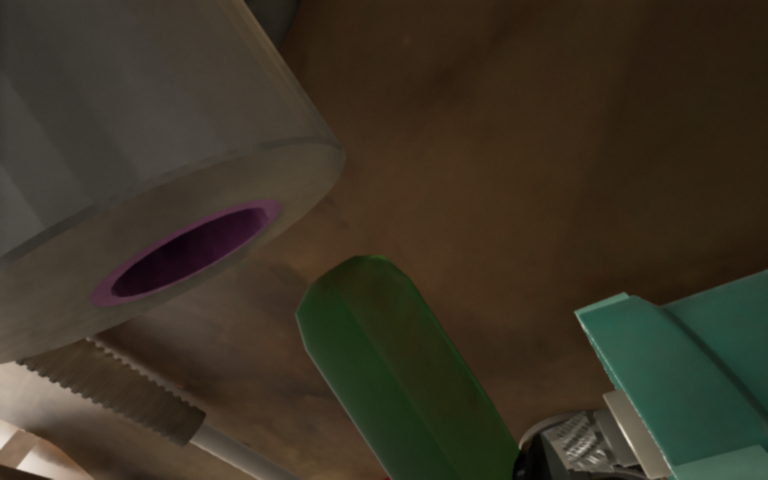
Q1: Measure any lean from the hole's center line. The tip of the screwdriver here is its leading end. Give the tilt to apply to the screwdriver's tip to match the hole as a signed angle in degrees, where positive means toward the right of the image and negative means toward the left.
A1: -2°

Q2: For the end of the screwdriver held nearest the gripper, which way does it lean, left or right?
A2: left

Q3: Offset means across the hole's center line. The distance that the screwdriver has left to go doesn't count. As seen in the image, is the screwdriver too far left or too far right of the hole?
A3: Too far right

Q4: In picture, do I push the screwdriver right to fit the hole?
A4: No

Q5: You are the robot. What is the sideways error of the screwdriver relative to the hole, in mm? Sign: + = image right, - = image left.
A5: +16.9 mm

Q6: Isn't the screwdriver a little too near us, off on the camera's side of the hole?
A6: No

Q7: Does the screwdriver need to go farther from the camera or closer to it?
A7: Closer to the camera, by 8.3 mm.

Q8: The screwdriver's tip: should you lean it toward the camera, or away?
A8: toward

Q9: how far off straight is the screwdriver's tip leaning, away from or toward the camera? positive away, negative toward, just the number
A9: +5°
